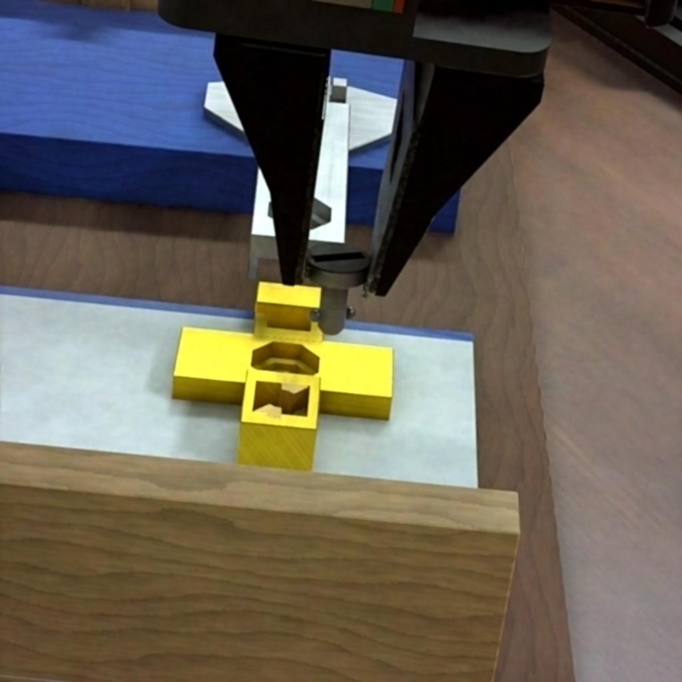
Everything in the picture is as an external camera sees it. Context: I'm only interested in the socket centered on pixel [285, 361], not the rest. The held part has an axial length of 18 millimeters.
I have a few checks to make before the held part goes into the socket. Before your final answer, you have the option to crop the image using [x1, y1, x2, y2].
[200, 170, 470, 440]
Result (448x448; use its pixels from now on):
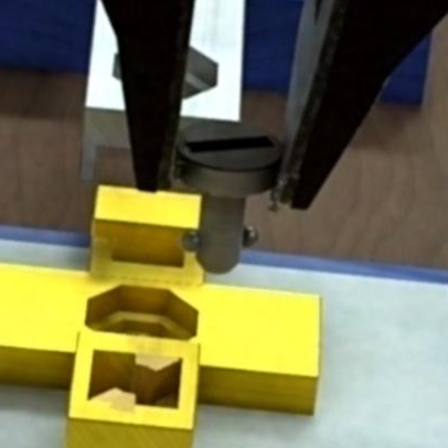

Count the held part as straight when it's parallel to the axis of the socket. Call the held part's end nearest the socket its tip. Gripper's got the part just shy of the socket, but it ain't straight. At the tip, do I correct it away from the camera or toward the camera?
Away

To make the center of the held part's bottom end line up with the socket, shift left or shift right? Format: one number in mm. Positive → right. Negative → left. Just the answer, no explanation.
-9

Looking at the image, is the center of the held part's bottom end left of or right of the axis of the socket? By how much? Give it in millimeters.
Right, 9 mm

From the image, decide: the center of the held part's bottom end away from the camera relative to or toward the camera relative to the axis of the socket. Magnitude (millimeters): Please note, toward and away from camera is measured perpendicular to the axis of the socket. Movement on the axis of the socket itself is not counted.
Toward, 1 mm
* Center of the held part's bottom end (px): [216, 268]
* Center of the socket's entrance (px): [141, 317]
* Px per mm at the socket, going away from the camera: 4.1
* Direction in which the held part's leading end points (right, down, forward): [-0.09, 0.87, 0.48]
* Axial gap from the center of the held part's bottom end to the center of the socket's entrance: 10 mm
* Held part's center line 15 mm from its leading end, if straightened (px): [227, 171]
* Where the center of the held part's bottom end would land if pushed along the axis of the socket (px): [209, 330]
